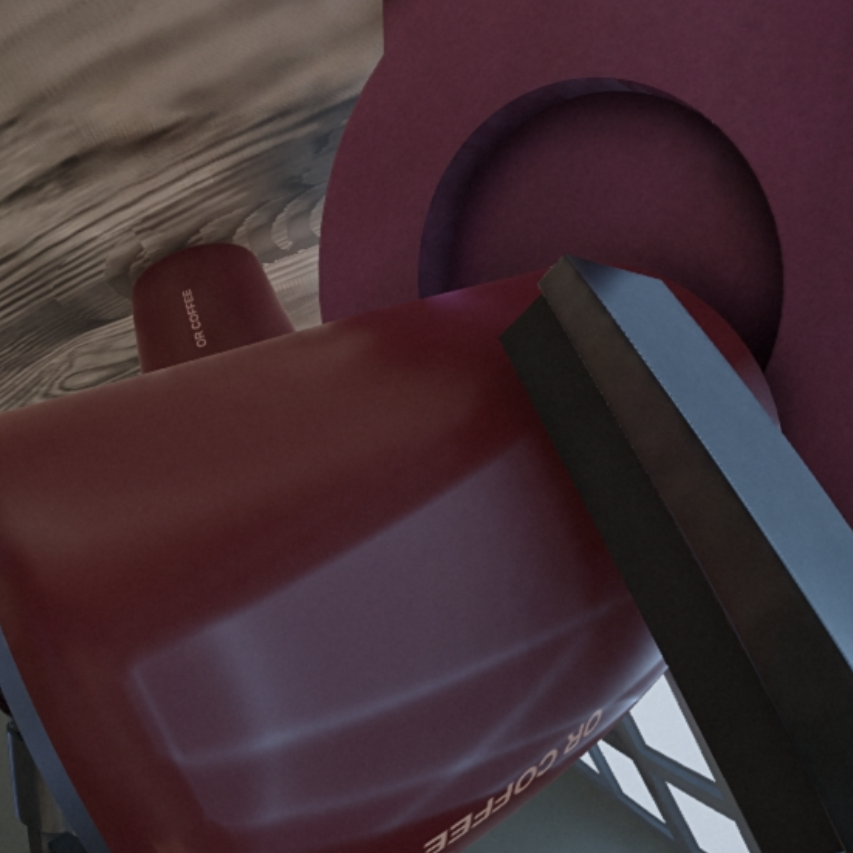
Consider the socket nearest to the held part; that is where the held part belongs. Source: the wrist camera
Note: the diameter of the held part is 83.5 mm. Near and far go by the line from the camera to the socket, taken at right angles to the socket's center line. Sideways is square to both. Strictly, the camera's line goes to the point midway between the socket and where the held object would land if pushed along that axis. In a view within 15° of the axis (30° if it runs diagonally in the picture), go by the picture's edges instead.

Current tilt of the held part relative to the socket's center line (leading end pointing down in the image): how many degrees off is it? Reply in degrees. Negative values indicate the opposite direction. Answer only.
-1
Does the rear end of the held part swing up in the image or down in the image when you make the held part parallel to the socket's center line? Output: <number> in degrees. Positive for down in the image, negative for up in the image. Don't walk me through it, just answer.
-1
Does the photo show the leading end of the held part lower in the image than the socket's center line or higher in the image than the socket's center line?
Lower
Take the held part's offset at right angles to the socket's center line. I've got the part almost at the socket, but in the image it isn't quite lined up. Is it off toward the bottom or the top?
bottom
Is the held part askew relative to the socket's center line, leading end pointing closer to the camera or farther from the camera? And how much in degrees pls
0°
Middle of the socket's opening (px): (575, 282)
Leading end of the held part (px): (589, 456)
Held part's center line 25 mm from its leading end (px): (529, 495)
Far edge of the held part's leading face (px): (449, 491)
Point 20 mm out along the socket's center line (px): (527, 286)
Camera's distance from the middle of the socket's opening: 13.3 cm
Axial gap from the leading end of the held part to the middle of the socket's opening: 1.8 mm
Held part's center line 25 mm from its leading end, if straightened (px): (529, 494)
